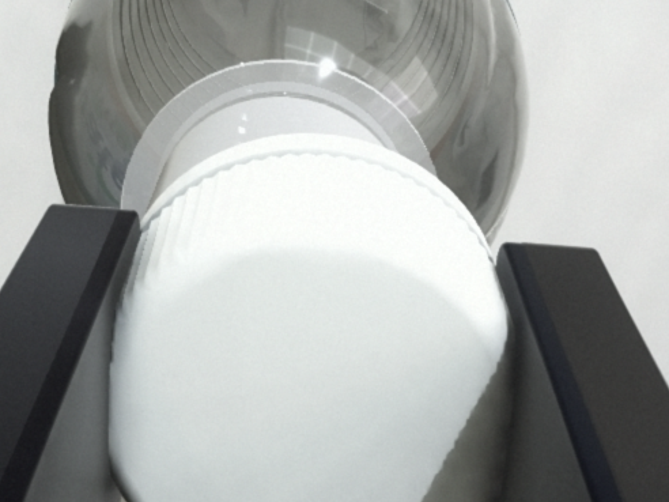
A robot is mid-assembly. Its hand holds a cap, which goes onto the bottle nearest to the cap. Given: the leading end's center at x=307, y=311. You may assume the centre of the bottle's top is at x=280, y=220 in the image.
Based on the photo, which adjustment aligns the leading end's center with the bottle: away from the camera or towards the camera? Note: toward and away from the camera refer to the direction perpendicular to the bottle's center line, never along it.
Away
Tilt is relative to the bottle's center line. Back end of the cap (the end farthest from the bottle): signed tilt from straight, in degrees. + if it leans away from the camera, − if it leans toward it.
3°
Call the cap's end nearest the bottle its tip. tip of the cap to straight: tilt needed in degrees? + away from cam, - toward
+3°
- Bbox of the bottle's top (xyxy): [119, 63, 443, 368]
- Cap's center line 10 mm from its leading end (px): x=308, y=383
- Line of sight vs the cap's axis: 30 degrees
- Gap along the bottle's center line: 20.5 mm
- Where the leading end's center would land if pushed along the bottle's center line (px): x=305, y=215
